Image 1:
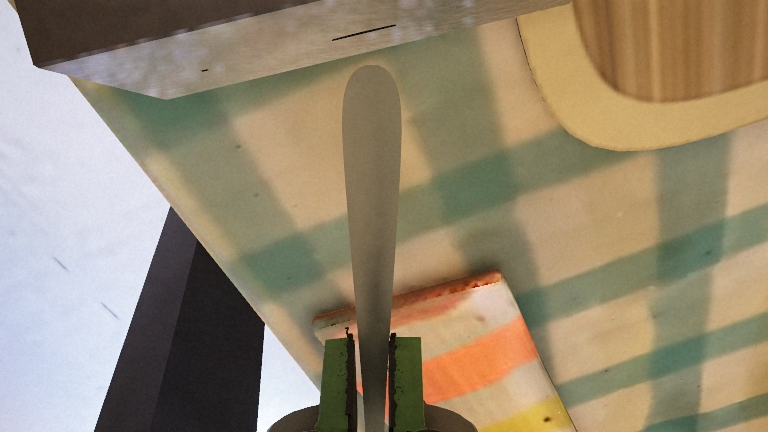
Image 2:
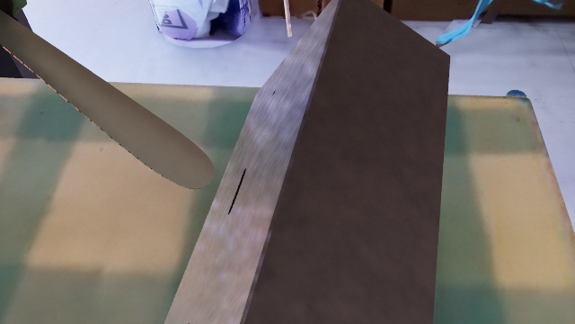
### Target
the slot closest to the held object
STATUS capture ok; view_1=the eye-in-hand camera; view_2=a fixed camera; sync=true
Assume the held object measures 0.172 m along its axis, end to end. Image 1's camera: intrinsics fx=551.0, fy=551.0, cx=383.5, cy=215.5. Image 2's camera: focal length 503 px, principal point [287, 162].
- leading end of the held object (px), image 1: [371, 64]
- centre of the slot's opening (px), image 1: [363, 32]
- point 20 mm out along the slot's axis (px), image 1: [382, 112]
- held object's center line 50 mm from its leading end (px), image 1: [373, 254]
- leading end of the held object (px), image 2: [210, 181]
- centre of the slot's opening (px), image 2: [237, 190]
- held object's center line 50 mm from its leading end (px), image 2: [64, 78]
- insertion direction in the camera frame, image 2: [0.84, 0.47, 0.27]
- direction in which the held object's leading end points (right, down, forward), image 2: [0.81, 0.58, 0.05]
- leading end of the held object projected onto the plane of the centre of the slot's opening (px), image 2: [234, 193]
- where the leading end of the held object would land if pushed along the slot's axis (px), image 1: [364, 34]

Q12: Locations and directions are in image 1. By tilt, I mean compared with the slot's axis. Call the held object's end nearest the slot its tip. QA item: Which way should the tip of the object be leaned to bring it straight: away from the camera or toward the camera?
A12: The tip should be leaned 6° away from the camera.

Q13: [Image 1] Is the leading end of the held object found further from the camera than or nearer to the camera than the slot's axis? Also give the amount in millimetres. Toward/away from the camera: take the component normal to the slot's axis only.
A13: further, 2.6 mm

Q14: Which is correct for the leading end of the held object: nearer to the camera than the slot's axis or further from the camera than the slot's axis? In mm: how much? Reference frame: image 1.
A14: further, 2.6 mm

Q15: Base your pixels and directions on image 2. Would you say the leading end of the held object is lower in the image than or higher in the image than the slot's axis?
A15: lower

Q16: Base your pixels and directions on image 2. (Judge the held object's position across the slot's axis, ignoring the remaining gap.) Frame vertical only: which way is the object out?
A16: Toward the bottom
